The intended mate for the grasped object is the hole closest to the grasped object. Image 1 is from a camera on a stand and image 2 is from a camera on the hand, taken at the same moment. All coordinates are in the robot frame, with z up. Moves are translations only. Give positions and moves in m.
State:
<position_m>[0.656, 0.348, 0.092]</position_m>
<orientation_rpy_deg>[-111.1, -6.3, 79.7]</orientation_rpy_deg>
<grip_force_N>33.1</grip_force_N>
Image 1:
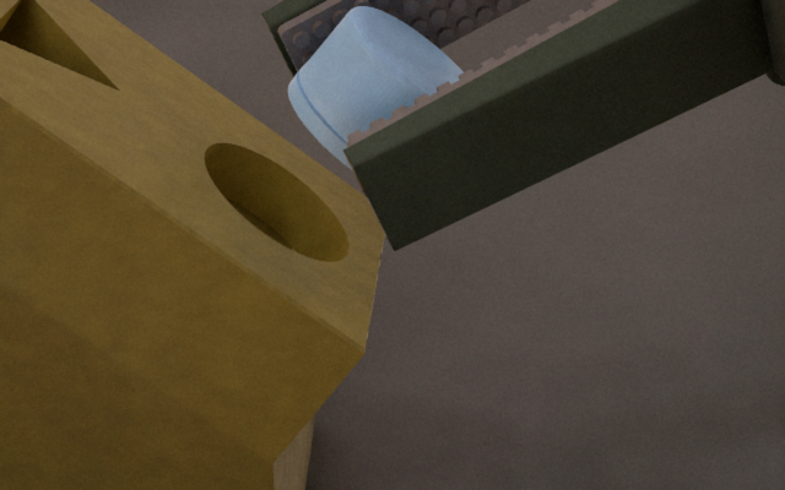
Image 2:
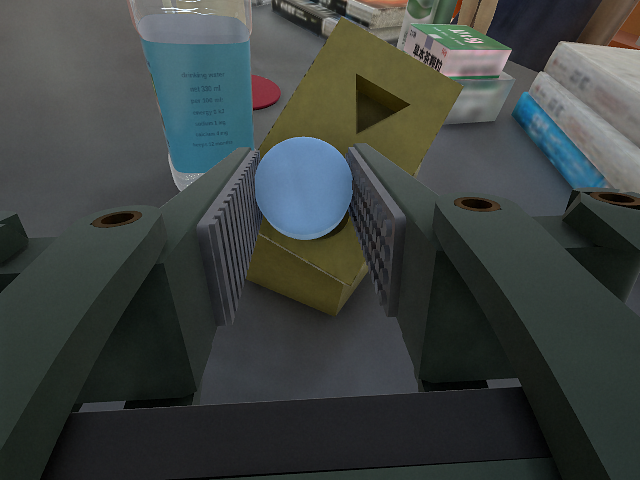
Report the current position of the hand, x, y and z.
[0.656, 0.348, 0.092]
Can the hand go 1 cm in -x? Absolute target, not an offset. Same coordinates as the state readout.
[0.646, 0.348, 0.092]
